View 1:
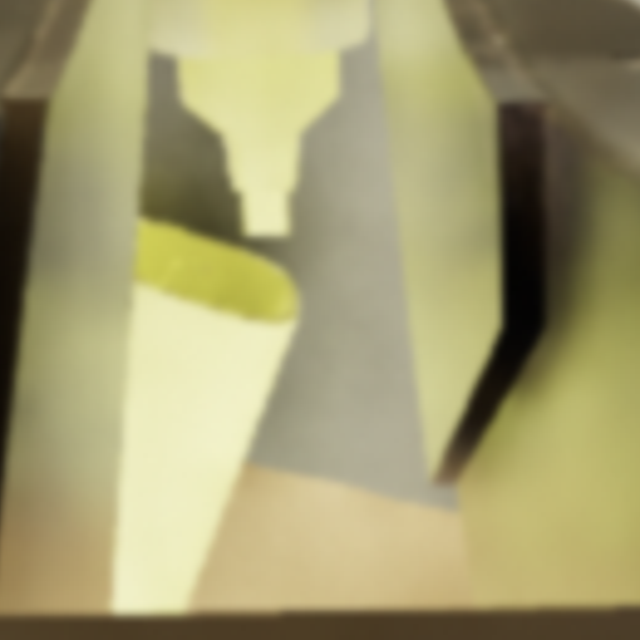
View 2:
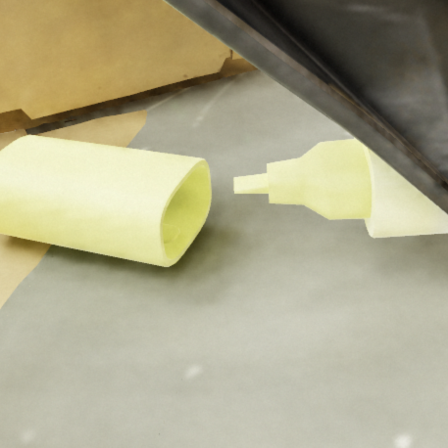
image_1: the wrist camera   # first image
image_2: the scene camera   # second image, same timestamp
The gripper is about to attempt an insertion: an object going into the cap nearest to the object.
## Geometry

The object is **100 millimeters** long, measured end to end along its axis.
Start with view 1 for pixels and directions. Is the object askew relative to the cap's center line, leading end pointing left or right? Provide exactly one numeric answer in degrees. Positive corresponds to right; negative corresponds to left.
21

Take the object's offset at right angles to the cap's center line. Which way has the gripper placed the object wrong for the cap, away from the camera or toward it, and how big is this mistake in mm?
Toward the camera, 9.5 mm.
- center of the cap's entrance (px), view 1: (201, 269)
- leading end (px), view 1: (266, 232)
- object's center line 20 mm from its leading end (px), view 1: (258, 55)
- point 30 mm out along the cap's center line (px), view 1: (286, 33)
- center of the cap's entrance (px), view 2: (187, 211)
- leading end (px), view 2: (234, 185)
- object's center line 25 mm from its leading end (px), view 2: (374, 176)
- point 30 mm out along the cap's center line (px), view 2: (339, 236)
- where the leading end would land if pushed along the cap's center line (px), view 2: (173, 176)
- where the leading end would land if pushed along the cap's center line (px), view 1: (231, 327)

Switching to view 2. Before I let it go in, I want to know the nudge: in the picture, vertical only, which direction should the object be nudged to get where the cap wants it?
Down

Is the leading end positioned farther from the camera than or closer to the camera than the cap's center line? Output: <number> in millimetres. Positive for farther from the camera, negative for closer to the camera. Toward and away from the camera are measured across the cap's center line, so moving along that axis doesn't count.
-9.1
